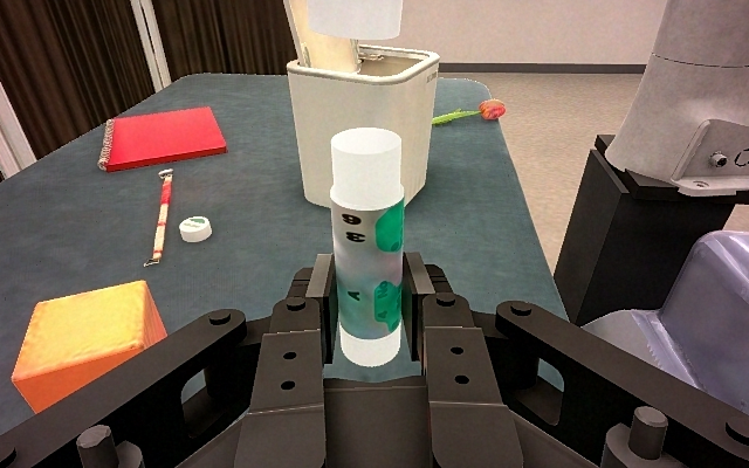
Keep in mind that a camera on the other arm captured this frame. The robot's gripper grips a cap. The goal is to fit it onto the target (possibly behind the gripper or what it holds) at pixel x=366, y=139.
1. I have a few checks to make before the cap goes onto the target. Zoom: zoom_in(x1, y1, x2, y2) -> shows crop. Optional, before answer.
zoom_in(210, 0, 450, 240)
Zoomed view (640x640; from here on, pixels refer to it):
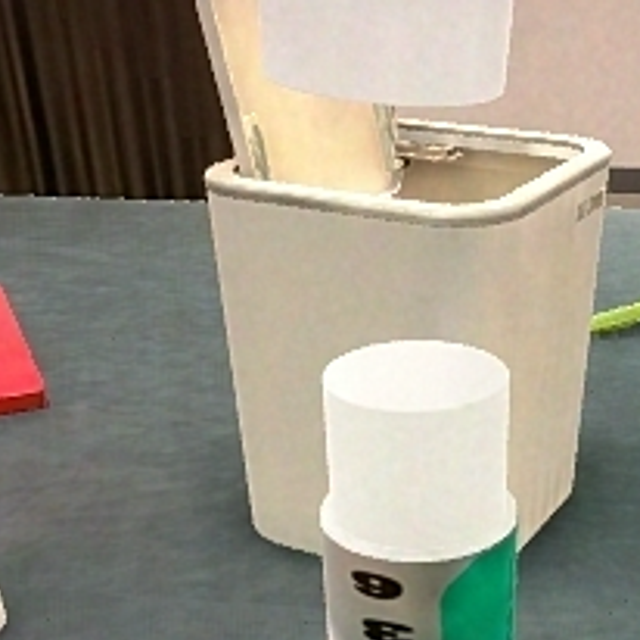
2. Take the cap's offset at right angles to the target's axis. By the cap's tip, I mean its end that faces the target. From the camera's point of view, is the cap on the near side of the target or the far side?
The far side.
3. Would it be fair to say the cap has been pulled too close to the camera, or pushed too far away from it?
pushed
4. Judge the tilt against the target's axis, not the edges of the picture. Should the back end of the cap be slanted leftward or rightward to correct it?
It should be slanted leftward.
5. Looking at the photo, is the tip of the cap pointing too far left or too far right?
It's pointing too far left.
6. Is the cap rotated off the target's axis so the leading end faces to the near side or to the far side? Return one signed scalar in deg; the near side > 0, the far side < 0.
0
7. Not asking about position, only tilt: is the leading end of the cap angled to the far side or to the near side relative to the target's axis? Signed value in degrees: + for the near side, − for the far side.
0
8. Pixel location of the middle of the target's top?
[415, 372]
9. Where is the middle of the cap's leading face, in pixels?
[382, 80]
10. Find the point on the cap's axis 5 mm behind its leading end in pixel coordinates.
[385, 22]
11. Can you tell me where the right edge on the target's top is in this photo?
[510, 370]
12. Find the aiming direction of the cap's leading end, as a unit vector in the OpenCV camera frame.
[-0.08, 0.82, 0.56]
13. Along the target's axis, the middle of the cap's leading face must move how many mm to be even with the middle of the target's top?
28.3 mm
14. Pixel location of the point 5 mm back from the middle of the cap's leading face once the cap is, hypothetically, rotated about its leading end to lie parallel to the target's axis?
[381, 22]
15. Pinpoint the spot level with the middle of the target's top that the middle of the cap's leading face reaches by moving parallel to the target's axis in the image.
[390, 361]
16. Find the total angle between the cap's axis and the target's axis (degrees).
5
